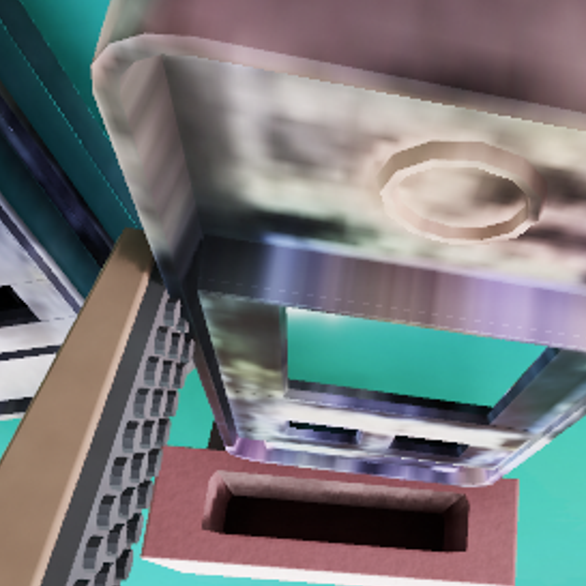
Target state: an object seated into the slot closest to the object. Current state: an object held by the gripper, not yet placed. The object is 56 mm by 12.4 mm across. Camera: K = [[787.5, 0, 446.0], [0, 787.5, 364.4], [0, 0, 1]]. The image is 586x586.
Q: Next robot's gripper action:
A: Shift the object 4.5 mm to the left and 13.9 mm toward the bottom of the picture. Then slide it straight in.

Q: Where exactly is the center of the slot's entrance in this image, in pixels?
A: [339, 512]

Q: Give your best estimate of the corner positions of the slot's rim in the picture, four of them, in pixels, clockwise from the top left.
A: [210, 469], [470, 494], [466, 554], [200, 532]

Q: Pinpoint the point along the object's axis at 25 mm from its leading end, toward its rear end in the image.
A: [374, 419]

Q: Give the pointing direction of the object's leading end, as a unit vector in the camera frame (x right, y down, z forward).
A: [-0.18, 0.31, 0.93]

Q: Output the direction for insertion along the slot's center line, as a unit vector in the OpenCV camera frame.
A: [-0.15, 0.30, 0.94]

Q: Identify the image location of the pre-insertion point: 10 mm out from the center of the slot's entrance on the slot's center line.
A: [341, 506]

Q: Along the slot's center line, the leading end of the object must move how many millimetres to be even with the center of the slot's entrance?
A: Hard to tell when looking along the axis: roughly 0 to 10 mm. A look from the side would help.

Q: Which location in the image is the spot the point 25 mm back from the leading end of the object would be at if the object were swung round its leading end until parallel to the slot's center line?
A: [370, 421]
